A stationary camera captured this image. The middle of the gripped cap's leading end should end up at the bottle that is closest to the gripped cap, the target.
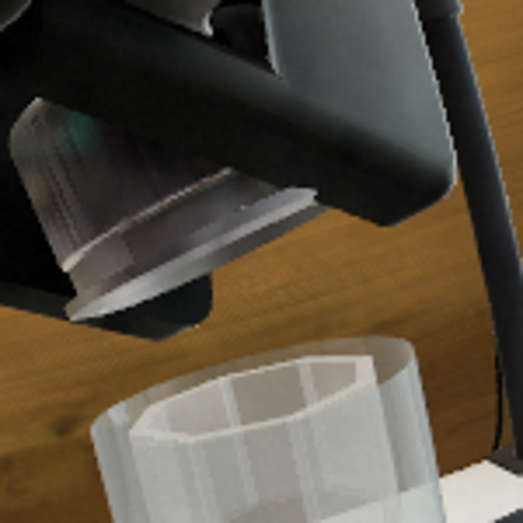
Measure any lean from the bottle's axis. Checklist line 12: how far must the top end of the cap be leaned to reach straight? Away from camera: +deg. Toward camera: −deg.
-8°

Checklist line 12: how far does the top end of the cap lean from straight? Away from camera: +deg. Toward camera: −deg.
8°

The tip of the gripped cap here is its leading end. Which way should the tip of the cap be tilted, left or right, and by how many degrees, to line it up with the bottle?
Left, 11 degrees

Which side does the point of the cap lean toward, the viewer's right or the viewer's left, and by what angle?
The viewer's right, 11°

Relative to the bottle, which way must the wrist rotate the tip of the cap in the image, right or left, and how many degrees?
Left, 11 degrees
